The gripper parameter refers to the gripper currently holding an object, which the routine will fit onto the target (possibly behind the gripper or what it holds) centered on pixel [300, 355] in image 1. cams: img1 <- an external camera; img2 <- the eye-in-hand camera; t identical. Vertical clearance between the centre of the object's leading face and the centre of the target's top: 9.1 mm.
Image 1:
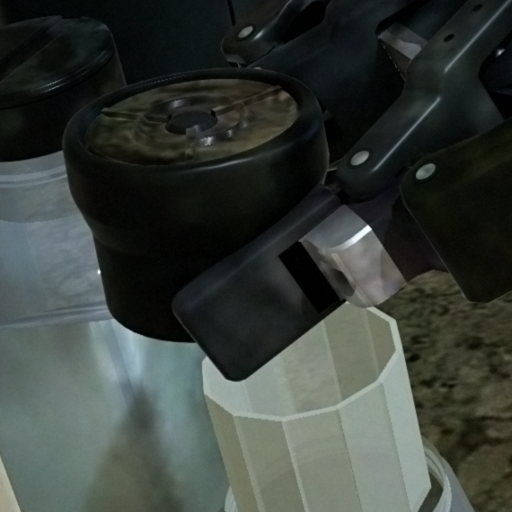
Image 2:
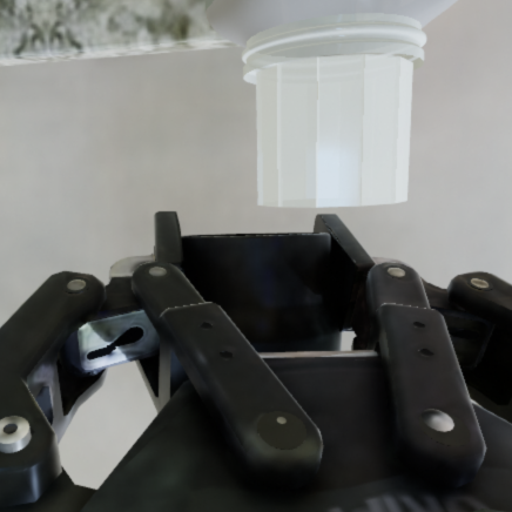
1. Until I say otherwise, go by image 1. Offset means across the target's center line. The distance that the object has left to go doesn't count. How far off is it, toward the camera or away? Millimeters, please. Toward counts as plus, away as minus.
-19 mm
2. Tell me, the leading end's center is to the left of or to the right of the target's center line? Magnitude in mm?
12 mm left
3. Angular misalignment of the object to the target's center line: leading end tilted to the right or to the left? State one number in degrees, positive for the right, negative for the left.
-5
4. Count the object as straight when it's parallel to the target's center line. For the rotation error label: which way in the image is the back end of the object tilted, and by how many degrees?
Right, 5°
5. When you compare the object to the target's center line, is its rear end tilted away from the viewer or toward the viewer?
Away
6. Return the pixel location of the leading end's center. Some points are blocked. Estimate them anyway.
(219, 285)
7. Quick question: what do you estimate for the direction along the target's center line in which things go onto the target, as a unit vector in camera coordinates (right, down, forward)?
[0.20, 0.84, 0.51]
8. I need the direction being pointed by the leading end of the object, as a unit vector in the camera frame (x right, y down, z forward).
[0.11, 0.88, 0.47]
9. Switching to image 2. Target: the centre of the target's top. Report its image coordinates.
(329, 202)
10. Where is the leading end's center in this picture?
(250, 234)
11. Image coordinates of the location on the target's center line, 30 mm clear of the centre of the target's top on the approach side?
(327, 303)
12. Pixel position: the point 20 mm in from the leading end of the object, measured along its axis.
(251, 299)
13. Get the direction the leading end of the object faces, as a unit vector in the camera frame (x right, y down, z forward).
[-0.03, -0.99, -0.10]
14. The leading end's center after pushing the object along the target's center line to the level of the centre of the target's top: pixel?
(249, 203)
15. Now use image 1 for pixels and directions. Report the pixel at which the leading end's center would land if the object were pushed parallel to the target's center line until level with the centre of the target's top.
(228, 321)
